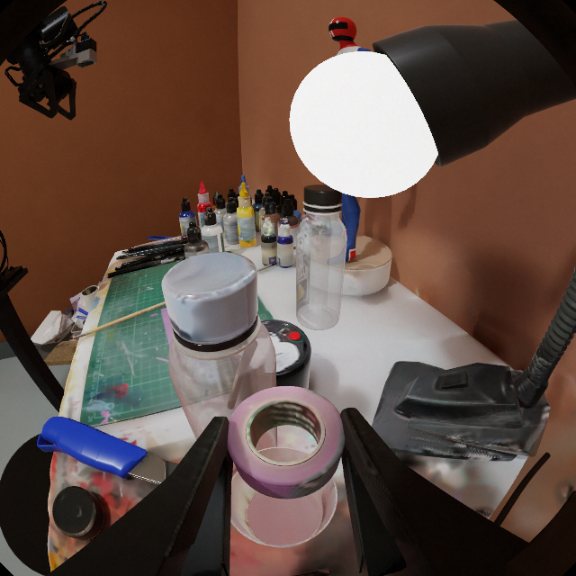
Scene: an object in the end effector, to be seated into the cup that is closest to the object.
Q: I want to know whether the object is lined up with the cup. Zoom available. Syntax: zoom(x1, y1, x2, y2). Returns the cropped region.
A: zoom(150, 336, 390, 576)
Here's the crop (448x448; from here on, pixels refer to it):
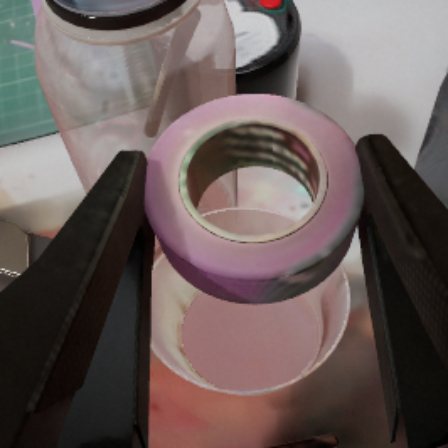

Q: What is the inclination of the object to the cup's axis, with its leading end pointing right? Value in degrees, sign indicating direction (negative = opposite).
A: 0

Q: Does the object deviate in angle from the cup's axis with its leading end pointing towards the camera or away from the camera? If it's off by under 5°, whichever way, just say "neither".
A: neither

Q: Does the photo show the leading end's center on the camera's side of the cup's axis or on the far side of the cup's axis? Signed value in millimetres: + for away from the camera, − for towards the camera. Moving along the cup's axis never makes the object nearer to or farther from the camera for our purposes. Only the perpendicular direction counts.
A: 9.7

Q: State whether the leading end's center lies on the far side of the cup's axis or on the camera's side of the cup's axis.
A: Far side
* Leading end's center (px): (255, 214)
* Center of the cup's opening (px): (242, 295)
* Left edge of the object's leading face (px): (156, 219)
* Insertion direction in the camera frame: [0.02, 0.85, 0.52]
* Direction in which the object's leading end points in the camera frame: [0.02, 0.86, 0.50]
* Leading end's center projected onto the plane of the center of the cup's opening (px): (257, 261)
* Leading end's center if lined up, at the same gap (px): (236, 256)
